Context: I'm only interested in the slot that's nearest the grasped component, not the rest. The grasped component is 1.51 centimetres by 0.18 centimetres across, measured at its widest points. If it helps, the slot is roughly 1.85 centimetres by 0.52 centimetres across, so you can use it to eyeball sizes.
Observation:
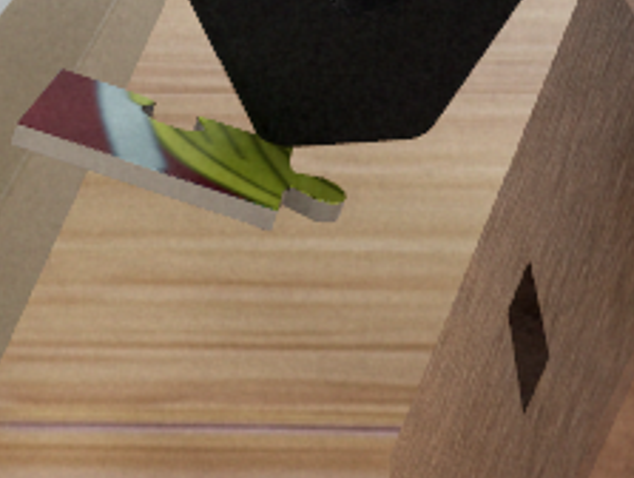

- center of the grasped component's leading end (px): (342, 207)
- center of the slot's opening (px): (526, 332)
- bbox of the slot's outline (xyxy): [507, 258, 549, 416]
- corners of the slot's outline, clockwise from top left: (529, 258), (549, 356), (523, 416), (507, 311)
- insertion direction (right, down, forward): [0.94, 0.33, 0.04]
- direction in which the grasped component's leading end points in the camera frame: [0.95, 0.32, 0.03]
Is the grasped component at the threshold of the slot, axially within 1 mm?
no
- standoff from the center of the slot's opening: 17.1 mm
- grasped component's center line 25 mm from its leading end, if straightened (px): (38, 102)
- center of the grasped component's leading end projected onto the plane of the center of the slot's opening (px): (547, 277)
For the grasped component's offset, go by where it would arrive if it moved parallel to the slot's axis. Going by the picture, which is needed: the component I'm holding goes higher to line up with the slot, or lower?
lower
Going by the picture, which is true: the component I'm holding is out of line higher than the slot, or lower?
higher
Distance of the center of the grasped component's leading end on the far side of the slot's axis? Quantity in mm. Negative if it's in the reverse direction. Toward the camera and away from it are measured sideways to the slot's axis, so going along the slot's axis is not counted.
-0.9
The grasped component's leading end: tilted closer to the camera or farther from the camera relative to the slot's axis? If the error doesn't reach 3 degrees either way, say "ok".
ok
